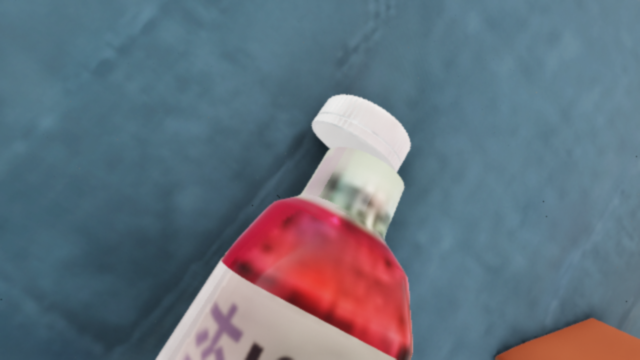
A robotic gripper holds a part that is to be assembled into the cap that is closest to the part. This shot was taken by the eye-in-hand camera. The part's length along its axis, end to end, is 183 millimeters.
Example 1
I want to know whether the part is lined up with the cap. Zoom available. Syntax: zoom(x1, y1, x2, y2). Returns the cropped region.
zoom(170, 10, 520, 360)
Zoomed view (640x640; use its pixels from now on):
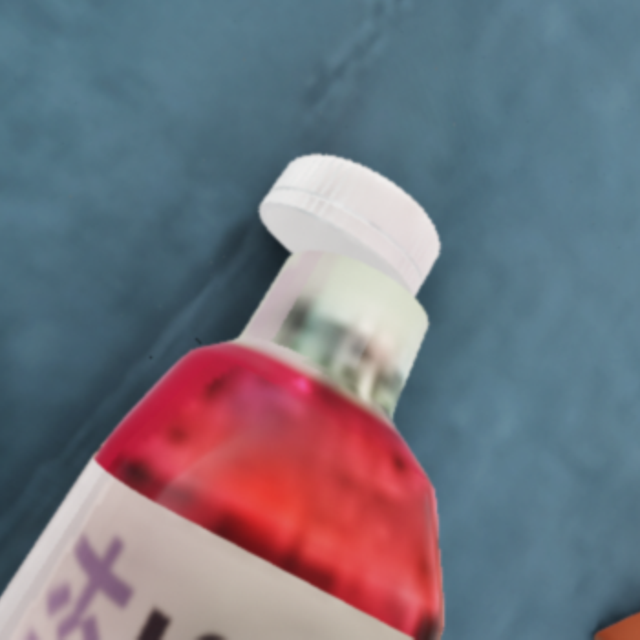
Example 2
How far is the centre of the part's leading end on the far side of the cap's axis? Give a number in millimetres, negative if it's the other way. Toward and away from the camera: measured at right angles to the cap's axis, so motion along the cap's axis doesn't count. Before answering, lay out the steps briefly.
Leading end at [353, 296], cap at [332, 256]
Gap along the axis ≈ 5.4 mm
Pushed straight in, it lands at [366, 276]
Its miss has a component of 1.0 px to the near side
Scale that way ≈ 1.25 px/mm
Offset = 1.0 / 1.25 = 0.8 mm
Answer: -0.8
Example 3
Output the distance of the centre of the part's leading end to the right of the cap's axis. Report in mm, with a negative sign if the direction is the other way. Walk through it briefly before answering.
Leading end at [353, 296], cap at [332, 256]
Gap along the axis ≈ 5.4 mm
Pushed straight in, it lands at [366, 276]
Its miss has a component of 39.1 px right
Scale that way ≈ 4.53 px/mm
Offset = 39.1 / 4.53 = 8.6 mm
Answer: +8.6
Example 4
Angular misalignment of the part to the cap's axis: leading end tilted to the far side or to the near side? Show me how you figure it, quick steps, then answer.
If it were straight, the part would be seen about 77° from end-on
It's seen about 67° from end-on
Its tail end leans 77 - 67 = 10° to the near side, so its leading end points to the far side
Answer: far side
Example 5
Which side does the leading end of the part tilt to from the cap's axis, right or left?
left
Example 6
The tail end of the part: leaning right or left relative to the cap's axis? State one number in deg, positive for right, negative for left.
+4
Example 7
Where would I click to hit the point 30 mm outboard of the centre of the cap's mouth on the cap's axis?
[259, 370]
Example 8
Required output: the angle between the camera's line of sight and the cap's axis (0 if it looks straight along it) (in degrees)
74°
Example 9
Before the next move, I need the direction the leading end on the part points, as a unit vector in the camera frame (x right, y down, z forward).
[0.48, -0.83, 0.27]
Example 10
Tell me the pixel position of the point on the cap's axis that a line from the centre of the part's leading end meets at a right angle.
[319, 276]
